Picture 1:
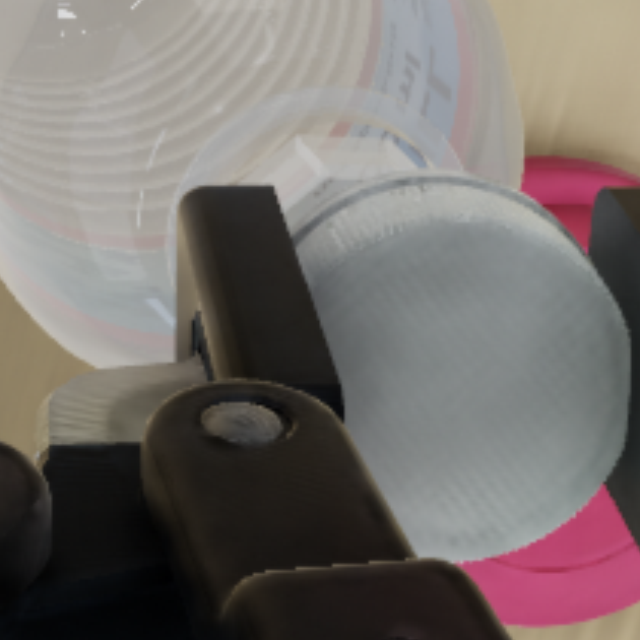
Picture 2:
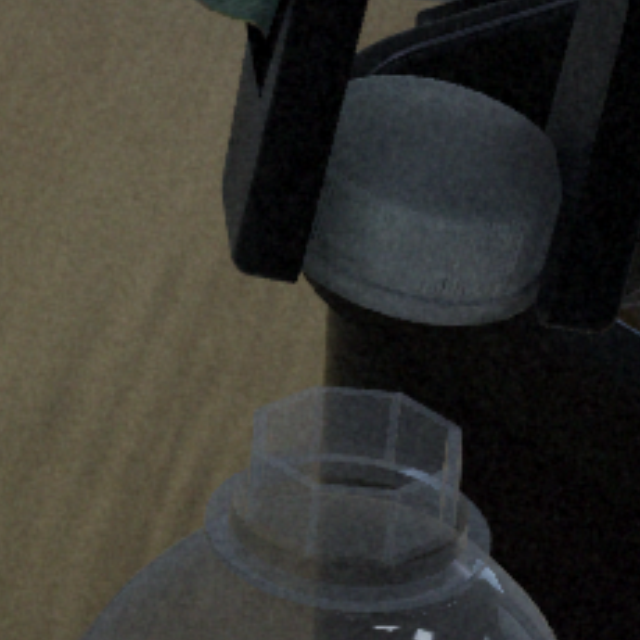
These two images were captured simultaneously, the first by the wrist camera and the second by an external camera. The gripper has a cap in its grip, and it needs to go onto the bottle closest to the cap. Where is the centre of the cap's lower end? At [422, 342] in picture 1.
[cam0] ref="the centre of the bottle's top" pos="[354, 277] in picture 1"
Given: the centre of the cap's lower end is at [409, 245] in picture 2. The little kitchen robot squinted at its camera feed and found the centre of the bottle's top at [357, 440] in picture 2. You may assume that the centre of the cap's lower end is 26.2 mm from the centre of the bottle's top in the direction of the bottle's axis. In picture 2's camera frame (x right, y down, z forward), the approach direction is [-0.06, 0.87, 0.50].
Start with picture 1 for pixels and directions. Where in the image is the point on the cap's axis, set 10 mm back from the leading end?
[448, 384]

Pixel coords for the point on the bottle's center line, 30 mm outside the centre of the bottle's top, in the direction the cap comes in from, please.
[465, 416]

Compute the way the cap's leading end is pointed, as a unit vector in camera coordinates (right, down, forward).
[0.03, -0.19, 0.98]

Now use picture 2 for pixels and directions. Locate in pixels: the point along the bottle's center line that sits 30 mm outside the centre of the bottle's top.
[384, 189]

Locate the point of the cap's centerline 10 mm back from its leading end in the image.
[433, 164]

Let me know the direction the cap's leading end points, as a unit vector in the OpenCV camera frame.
[-0.20, 0.81, 0.55]

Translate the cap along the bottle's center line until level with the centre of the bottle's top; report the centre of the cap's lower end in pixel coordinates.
[384, 464]

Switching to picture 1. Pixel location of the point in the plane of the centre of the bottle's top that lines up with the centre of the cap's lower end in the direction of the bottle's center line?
[329, 229]

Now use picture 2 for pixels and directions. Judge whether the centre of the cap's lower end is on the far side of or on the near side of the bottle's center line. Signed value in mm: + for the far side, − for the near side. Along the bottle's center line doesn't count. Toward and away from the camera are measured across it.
-4.5

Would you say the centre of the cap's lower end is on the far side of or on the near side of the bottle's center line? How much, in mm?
Near side, 4.5 mm

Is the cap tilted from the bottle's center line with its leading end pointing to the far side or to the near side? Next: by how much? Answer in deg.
Far side, 4°

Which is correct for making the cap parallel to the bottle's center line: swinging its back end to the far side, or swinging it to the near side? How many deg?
Far side, 4°

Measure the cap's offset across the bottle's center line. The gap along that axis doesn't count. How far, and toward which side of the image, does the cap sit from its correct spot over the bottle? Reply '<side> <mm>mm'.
right 3.2mm
